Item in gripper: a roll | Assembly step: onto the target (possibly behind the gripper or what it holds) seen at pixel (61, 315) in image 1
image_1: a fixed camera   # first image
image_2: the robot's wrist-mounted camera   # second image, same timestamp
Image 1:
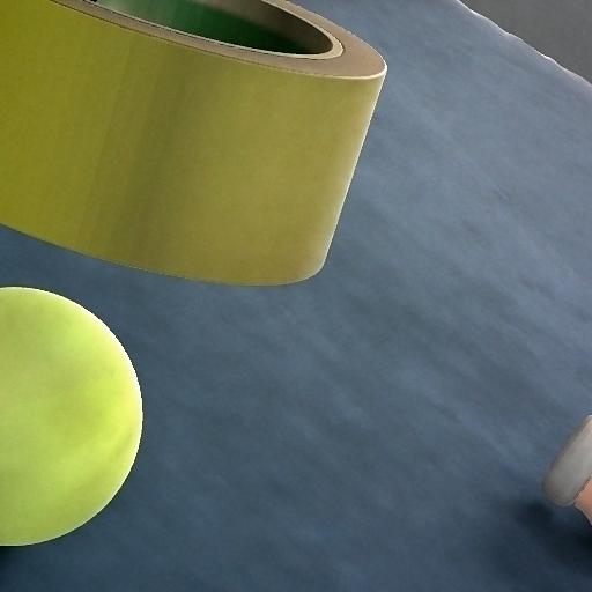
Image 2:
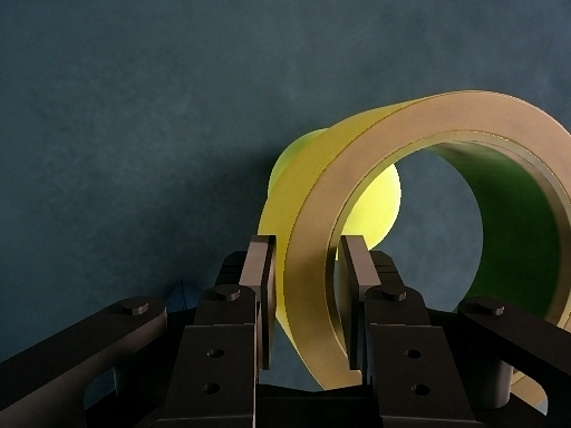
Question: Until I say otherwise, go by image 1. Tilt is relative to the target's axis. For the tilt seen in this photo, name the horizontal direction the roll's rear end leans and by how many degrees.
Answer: Left, 9°

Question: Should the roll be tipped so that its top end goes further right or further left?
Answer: right

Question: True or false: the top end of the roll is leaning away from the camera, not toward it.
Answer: True

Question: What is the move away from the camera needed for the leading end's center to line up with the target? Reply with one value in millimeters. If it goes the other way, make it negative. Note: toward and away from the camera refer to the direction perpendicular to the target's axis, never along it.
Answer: -0.6
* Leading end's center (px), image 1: (117, 195)
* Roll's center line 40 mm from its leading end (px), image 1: (163, 35)
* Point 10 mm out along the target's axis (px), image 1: (77, 283)
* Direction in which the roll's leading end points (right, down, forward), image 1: [-0.29, 0.91, 0.30]
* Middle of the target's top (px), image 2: (357, 215)
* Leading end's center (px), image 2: (392, 243)
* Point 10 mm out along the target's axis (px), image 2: (366, 222)
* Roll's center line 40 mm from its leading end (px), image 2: (444, 264)
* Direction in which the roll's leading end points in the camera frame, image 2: [-0.20, -0.11, 0.97]
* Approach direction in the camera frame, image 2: [-0.25, -0.32, 0.92]
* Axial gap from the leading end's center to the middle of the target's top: 35.5 mm
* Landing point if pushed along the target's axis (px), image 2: (357, 213)
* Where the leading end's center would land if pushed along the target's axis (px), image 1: (60, 313)

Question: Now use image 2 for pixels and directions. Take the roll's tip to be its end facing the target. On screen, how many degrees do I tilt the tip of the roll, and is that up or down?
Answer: 12°, up

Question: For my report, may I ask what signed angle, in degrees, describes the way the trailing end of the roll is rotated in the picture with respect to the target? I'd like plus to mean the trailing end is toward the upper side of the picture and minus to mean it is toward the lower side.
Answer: +12°
